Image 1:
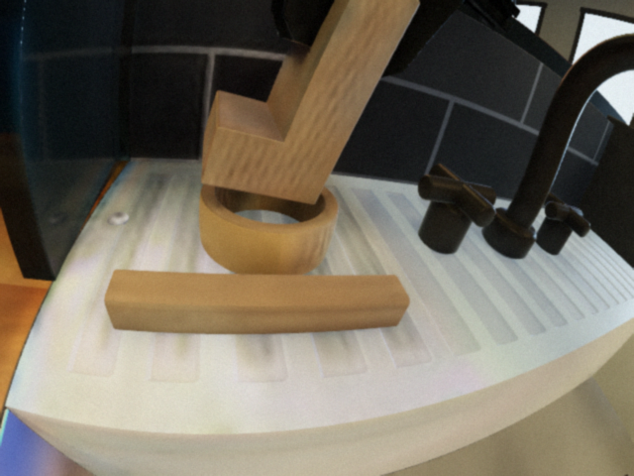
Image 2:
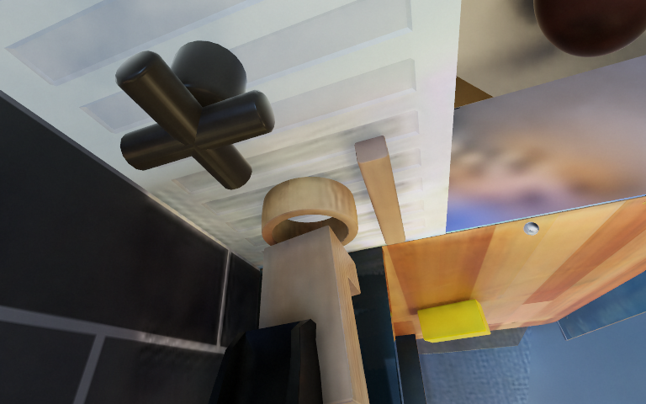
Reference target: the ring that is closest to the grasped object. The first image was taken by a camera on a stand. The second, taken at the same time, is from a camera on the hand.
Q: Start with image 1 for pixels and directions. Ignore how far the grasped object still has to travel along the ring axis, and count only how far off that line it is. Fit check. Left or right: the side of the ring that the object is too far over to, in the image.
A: Left

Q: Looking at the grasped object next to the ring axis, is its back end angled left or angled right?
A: Right

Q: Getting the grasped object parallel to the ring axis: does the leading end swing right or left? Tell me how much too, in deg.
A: 11.7 degrees right

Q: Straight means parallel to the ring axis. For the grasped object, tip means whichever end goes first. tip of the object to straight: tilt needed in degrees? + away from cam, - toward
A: -3.9°

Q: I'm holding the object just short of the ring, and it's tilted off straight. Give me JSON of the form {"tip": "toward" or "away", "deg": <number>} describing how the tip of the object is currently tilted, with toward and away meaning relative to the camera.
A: {"tip": "away", "deg": 3.9}

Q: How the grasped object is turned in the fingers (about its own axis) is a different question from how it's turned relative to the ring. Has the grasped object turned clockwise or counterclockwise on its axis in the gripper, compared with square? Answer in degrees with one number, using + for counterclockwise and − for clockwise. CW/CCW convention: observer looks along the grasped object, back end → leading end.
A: 0.2

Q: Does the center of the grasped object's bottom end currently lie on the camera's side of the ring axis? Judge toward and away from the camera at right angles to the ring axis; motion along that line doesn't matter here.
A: No
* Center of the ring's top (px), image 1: (270, 194)
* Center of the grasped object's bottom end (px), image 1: (254, 167)
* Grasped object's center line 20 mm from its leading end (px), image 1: (279, 100)
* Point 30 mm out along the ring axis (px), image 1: (288, 89)
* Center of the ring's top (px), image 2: (310, 234)
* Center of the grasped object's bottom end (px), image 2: (311, 255)
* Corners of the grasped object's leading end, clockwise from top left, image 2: (263, 247), (328, 223), (355, 263), (298, 281)
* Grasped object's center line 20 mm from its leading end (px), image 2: (315, 300)
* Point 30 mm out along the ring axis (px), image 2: (313, 308)
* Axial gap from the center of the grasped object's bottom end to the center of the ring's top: 7.2 mm
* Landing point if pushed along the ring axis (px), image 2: (311, 240)
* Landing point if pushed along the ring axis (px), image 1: (251, 190)
